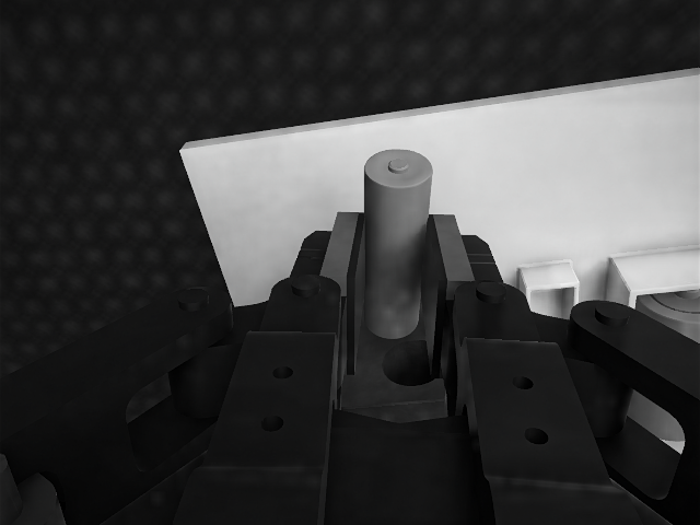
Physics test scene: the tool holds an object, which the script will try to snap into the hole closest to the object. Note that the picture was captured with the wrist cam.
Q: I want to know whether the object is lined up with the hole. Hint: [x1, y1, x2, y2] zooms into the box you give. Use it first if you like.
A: [220, 150, 530, 460]
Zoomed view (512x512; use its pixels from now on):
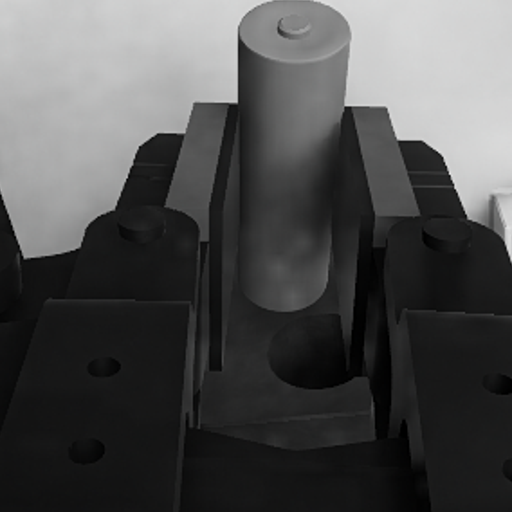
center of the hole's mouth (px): (319,349)
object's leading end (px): (282,279)
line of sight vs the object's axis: 41.5°
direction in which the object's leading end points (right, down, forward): [0.02, 0.73, 0.68]
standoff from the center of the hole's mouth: 10 mm
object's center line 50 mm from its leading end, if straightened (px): (233,4)
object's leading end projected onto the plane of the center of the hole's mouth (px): (290,323)

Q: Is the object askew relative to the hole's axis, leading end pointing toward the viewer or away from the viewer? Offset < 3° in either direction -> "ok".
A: away

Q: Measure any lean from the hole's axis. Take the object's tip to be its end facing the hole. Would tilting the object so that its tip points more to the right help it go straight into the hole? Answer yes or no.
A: yes

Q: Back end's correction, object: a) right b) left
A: b

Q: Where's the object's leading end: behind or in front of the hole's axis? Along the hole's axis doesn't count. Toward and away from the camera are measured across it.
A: behind

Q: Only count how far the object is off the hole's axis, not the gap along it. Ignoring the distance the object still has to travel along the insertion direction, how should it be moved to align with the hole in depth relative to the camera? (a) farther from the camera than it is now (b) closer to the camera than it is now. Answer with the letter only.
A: b
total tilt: 13.1°
